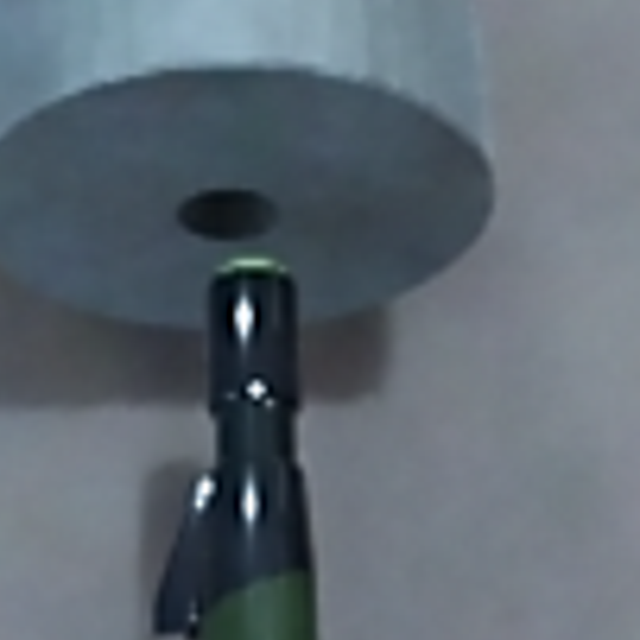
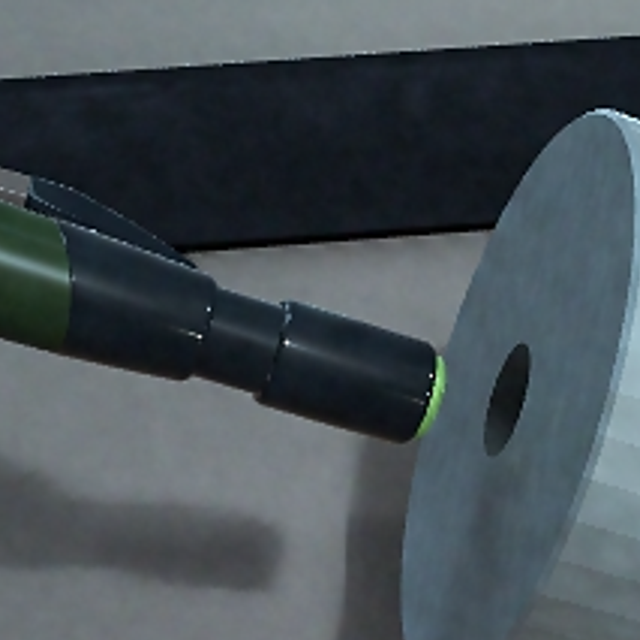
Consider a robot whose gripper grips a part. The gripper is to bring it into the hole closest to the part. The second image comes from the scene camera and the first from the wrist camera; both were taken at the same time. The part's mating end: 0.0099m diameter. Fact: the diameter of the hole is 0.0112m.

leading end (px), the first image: (251, 272)
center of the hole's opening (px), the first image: (228, 215)
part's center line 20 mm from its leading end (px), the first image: (255, 451)
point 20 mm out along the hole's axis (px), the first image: (230, 388)
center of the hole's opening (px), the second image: (506, 400)
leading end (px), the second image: (435, 400)
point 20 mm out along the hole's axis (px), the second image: (302, 338)
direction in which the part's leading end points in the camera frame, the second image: [0.90, 0.25, 0.36]
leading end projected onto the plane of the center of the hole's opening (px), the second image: (504, 420)
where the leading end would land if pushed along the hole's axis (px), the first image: (250, 214)

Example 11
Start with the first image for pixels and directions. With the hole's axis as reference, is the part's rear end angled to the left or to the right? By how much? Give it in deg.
0 degrees

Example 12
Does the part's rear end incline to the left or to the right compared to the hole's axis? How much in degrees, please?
0 degrees

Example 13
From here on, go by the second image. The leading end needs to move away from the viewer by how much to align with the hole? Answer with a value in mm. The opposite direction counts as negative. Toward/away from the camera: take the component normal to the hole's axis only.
1.3
